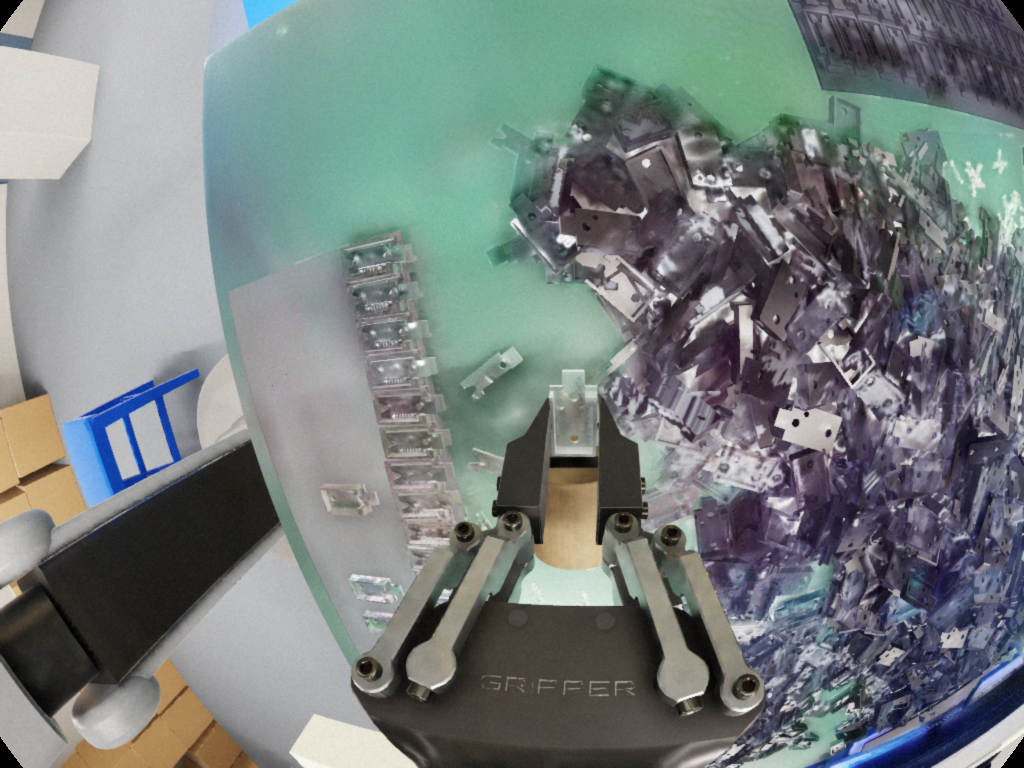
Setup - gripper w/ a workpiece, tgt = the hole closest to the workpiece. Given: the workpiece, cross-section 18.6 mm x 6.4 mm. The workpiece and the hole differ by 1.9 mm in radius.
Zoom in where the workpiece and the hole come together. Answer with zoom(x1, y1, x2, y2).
zoom(460, 300, 640, 480)
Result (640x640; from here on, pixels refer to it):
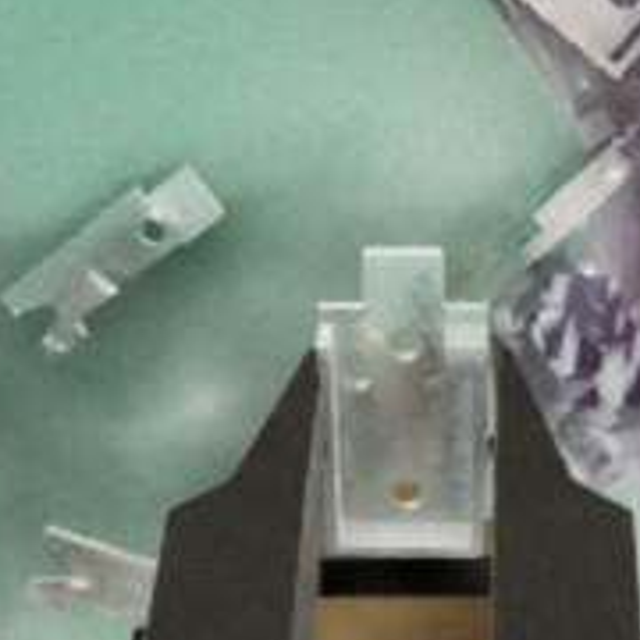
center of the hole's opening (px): (408, 576)
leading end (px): (405, 540)
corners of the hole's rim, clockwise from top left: (320, 560), (501, 558), (502, 593), (311, 595)
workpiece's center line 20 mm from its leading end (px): (404, 401)
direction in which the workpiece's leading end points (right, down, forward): [0.09, 0.86, 0.50]
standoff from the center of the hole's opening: 4.5 mm
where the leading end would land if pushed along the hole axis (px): (406, 574)
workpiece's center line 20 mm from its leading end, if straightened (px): (400, 379)
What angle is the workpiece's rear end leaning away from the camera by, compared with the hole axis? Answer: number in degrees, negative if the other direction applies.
-16.4
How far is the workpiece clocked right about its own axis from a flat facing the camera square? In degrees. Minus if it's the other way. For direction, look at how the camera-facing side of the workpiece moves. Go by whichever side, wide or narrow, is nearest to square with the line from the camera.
-3.0
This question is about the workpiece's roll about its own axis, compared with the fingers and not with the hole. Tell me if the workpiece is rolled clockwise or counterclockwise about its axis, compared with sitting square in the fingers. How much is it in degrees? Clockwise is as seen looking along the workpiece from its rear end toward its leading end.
1.5° clockwise
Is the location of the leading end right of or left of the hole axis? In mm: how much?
0.2 mm left
